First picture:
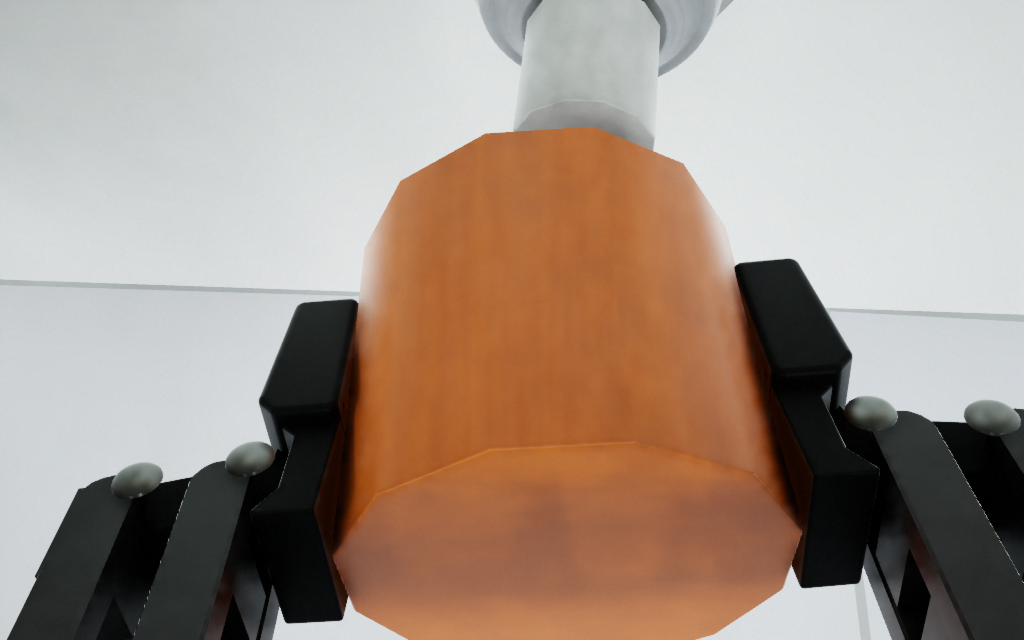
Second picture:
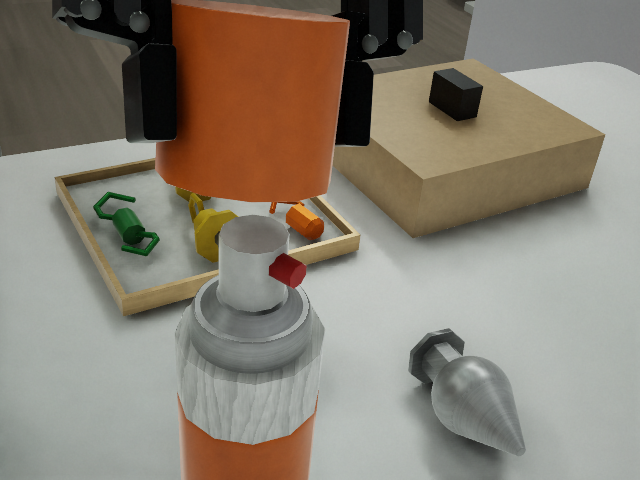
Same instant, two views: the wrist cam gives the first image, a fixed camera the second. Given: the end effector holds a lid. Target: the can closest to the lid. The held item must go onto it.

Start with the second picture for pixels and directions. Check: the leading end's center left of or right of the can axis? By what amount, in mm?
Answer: 2.9 mm left
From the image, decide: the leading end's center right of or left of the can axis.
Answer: left
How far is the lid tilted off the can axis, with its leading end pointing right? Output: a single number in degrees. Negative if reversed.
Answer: -3
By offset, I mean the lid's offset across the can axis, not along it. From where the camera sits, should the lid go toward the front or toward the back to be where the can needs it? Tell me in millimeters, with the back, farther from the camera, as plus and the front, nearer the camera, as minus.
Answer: +1.7 mm
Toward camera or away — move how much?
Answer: 1.7 mm away from the camera.
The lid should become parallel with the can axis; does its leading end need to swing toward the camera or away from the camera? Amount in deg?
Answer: 16 degrees away
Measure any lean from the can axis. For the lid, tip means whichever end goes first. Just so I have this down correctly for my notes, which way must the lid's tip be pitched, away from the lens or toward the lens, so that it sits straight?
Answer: Away
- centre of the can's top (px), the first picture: (583, 148)
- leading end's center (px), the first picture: (545, 269)
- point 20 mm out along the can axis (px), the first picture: (571, 282)
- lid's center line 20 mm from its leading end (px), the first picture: (554, 402)
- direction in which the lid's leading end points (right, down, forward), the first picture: [-0.03, -0.75, 0.67]
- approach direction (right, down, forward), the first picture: [0.10, -0.88, 0.46]
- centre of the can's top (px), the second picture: (254, 233)
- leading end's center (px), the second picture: (244, 177)
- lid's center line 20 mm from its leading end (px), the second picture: (251, 96)
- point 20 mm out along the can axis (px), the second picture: (256, 167)
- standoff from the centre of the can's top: 18.1 mm
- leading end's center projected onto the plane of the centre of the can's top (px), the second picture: (243, 236)
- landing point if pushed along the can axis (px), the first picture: (557, 149)
